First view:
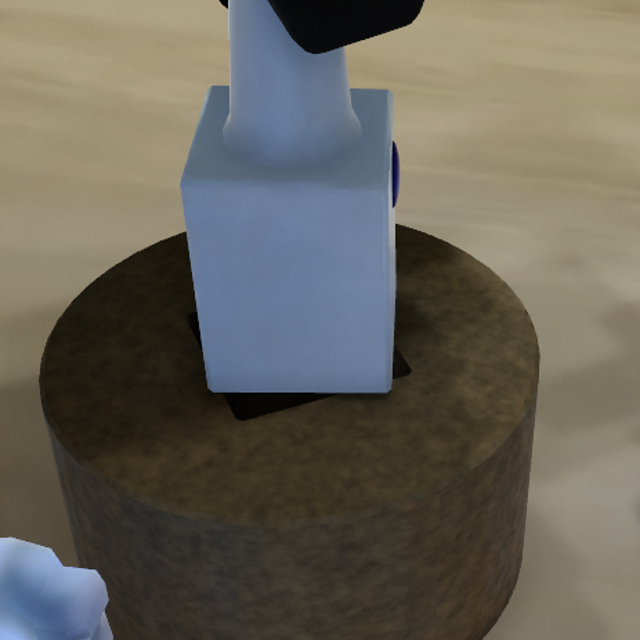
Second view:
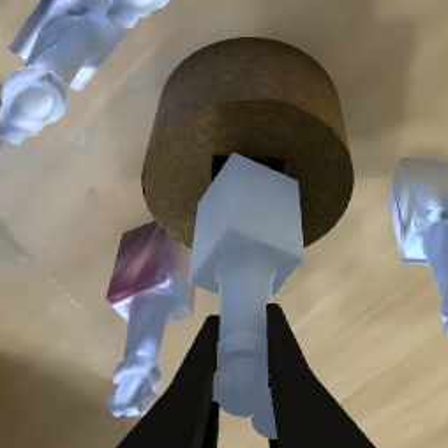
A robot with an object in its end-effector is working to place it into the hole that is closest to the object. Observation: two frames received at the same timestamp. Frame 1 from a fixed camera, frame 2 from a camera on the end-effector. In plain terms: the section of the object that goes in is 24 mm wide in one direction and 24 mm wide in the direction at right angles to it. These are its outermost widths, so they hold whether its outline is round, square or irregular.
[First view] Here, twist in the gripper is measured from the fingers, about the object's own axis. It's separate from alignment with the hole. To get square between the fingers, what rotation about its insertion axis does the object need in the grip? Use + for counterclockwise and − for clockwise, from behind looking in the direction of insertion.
30°
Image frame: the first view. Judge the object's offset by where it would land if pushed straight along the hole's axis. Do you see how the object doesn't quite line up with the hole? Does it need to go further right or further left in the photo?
It needs to go further left.
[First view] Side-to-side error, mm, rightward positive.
1.5 mm
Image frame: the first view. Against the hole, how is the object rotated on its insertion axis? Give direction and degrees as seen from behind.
Clockwise 25°
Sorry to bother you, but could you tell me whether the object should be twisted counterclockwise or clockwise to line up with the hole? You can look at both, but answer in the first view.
Counterclockwise
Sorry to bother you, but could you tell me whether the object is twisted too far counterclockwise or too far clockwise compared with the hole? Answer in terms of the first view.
Clockwise
